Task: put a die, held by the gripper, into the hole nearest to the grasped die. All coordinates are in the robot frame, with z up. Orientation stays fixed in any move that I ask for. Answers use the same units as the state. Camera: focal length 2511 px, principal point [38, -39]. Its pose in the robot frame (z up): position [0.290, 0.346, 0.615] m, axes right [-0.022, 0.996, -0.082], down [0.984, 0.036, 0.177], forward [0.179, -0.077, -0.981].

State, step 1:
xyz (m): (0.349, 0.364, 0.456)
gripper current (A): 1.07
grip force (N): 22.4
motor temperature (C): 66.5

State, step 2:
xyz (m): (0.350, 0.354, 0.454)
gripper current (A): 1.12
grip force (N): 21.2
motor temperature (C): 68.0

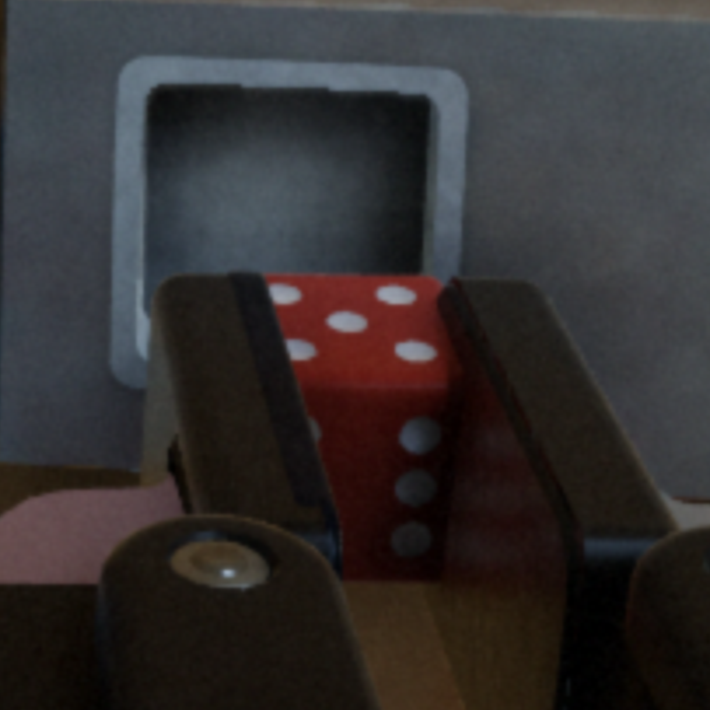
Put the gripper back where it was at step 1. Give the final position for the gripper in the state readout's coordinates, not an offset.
(0.349, 0.364, 0.456)
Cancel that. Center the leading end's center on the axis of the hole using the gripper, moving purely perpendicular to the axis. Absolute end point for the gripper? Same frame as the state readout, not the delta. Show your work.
Now at (0.350, 0.354, 0.454)
Move by (-0.007, -0.003, 0.000)
x: 0.350 - 0.007 = 0.343
y: 0.354 - 0.003 = 0.351
z: 0.454 + 0.000 = 0.454
Answer: (0.343, 0.351, 0.454)
